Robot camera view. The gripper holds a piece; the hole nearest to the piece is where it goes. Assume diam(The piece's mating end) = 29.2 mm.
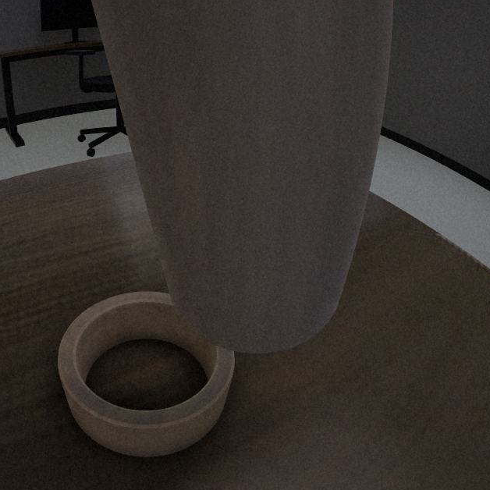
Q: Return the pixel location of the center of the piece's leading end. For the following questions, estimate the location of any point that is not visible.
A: [255, 276]

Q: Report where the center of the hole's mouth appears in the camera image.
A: [146, 347]

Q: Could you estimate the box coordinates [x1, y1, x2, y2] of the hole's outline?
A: [74, 299, 217, 409]

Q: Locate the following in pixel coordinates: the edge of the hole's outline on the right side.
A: [218, 355]

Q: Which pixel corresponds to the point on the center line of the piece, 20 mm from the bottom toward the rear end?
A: [255, 176]

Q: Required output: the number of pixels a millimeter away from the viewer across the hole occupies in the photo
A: 3.4

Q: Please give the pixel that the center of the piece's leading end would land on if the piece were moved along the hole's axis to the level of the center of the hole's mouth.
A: [231, 373]

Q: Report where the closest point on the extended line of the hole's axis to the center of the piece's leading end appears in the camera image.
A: [144, 249]

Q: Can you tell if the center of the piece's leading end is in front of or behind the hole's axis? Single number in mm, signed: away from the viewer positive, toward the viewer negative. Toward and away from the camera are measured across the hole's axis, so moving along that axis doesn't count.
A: -4.6

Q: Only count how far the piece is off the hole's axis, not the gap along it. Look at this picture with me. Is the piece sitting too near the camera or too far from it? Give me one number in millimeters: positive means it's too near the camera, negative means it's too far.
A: +4.6 mm

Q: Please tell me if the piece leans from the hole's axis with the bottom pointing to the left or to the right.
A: right

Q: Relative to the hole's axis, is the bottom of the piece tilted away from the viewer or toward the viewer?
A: away

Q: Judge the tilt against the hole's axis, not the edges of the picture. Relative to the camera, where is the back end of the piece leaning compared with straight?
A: Toward the camera

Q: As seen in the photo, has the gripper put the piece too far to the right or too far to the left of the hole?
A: It has put it too far to the right.

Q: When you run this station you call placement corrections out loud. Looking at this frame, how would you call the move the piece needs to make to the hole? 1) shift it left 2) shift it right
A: 1

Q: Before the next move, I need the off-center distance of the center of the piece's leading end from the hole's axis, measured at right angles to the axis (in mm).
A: 20.0
